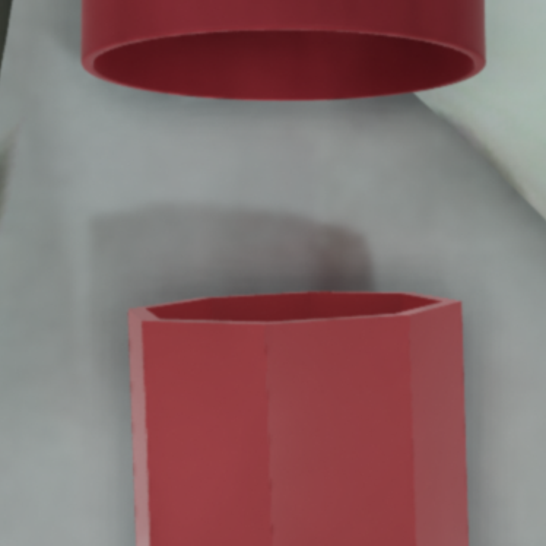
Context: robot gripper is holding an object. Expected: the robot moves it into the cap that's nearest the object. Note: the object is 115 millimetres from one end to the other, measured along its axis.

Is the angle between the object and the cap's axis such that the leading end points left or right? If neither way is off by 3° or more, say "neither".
neither
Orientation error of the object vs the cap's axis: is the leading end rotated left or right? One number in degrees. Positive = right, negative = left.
-1
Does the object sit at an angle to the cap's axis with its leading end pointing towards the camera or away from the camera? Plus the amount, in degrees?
2° towards
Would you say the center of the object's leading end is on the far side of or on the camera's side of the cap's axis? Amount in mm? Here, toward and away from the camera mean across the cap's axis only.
0.1 mm to the camera's side
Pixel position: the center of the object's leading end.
(292, 304)
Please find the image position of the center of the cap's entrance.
(286, 71)
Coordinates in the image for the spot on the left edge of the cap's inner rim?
(96, 71)
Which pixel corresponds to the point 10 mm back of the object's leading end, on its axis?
(296, 422)
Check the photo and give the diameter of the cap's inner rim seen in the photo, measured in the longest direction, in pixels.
380
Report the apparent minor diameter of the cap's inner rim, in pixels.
68
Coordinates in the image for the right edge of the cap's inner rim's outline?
(472, 70)
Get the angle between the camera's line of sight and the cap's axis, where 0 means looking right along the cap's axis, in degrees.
80
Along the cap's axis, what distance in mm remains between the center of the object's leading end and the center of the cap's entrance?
19.9 mm
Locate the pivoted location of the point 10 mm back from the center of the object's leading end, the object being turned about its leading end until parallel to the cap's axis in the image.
(293, 423)
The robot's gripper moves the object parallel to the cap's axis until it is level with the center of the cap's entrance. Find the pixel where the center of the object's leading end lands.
(289, 71)
